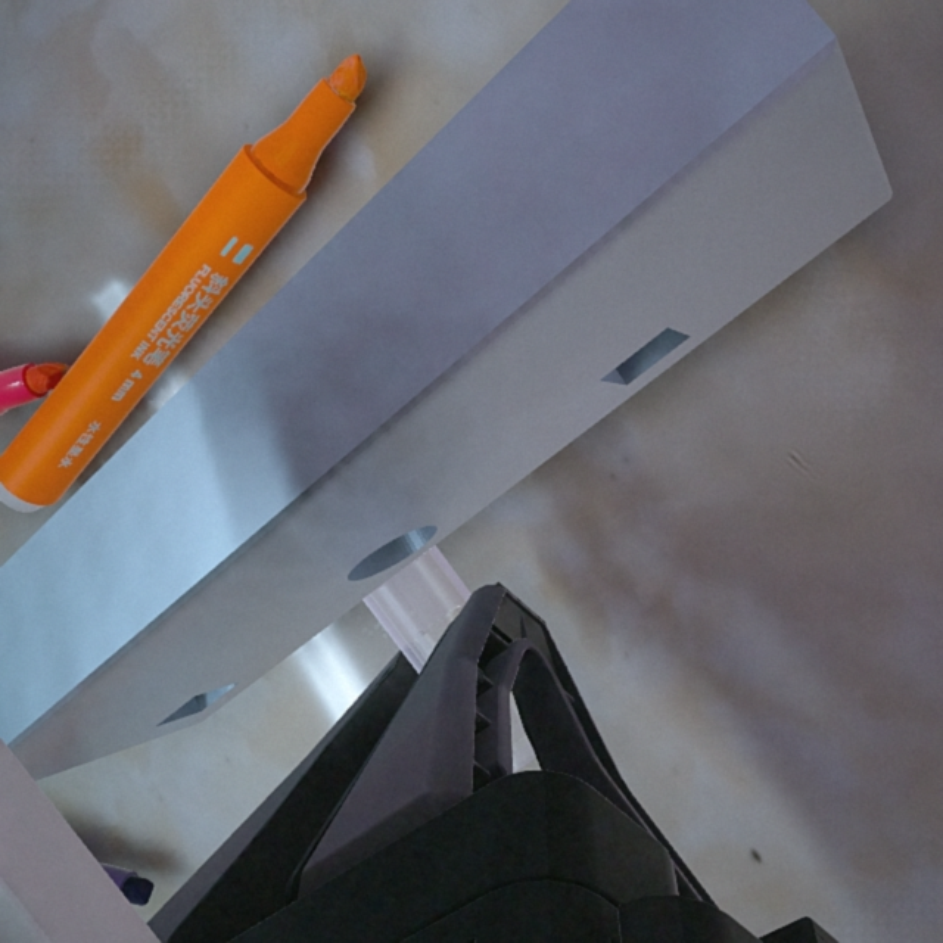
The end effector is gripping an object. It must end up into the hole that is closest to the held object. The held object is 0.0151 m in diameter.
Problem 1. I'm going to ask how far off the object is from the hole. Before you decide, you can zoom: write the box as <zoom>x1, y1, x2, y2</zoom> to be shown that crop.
<zoom>190, 520, 560, 890</zoom>
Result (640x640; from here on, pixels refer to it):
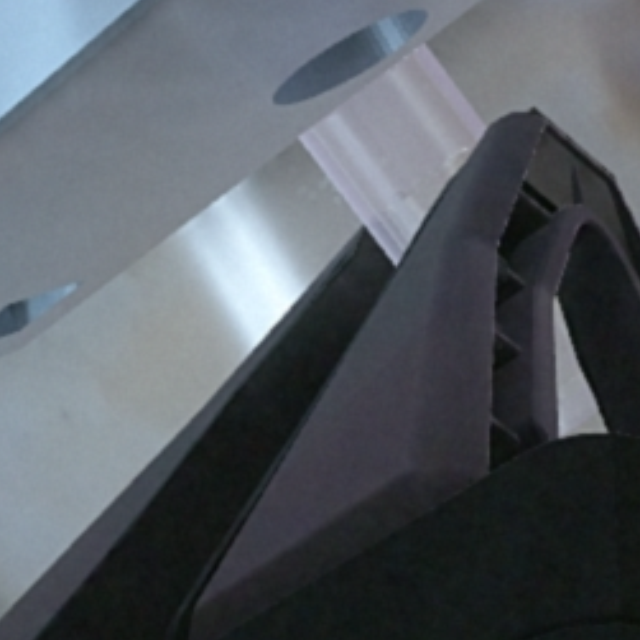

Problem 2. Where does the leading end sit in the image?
(361, 89)

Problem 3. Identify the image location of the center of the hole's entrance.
(351, 57)

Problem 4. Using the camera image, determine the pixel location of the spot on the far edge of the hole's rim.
(360, 73)

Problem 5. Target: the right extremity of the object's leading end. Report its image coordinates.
(424, 43)

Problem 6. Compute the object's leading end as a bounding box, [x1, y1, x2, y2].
[298, 43, 424, 137]

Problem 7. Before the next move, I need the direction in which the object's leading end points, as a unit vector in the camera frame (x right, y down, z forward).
[-0.60, -0.80, 0.03]

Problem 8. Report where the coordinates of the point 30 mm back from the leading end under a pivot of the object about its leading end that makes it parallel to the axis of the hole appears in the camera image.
(521, 365)

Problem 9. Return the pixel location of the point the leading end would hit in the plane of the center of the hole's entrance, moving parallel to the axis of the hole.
(349, 68)

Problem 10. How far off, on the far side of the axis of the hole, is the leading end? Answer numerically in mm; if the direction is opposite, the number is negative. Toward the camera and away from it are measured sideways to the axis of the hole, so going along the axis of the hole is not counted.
4

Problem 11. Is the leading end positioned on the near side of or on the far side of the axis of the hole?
Far side

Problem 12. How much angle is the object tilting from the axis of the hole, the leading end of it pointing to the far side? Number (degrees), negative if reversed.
-12

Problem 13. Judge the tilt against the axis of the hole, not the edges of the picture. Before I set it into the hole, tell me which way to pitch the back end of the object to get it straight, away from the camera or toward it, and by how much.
Toward the camera by 12°

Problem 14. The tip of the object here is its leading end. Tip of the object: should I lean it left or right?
Right.

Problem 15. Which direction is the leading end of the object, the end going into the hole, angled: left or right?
left

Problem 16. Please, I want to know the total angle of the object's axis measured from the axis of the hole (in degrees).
13°
